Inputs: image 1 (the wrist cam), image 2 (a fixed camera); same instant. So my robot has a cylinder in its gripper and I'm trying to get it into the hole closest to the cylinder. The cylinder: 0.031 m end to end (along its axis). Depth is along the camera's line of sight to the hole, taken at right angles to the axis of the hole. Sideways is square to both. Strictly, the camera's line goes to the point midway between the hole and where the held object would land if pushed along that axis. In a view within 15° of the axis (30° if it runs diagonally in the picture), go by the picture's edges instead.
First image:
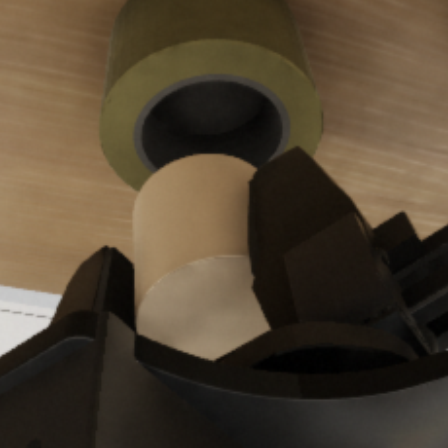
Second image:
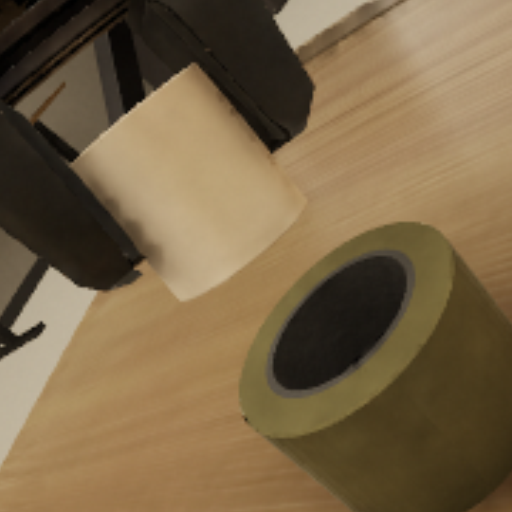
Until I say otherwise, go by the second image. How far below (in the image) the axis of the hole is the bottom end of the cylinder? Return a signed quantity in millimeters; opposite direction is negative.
2.6
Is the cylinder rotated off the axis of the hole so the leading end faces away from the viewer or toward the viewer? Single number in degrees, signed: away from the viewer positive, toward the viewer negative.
-9
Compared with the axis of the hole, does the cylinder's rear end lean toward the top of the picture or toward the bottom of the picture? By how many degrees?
Up, 8°
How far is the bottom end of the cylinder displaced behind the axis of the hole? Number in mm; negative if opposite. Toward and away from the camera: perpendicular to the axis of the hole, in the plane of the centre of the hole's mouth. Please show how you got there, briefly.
The second image: leading end at x=242, y=249, hole at x=336, y=320
The first image: leading end at x=203, y=211, hole at x=212, y=136
Let g be the gap along the axis, d the offset away from the second image's camera, and s the offset downward in the second image
s ≈ 2.6 mm
In the second image it looks 20.8 mm out along the axis: 0.88 g + 0.48 d - 0.01 s = 20.8
In the first image it looks 15.2 mm out along the axis: 0.67 g - 0.68 d + 0.31 s = 15.2
Solving: g = 22.9 mm, d = 1.4 mm
Final answer: 1.4
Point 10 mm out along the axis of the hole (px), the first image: x=214, y=166
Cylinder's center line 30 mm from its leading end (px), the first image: x=220, y=317
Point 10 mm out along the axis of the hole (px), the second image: x=302, y=286
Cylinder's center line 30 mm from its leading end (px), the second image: x=133, y=120
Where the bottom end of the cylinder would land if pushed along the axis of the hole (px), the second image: x=324, y=327
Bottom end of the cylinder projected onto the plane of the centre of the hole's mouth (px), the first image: x=199, y=137
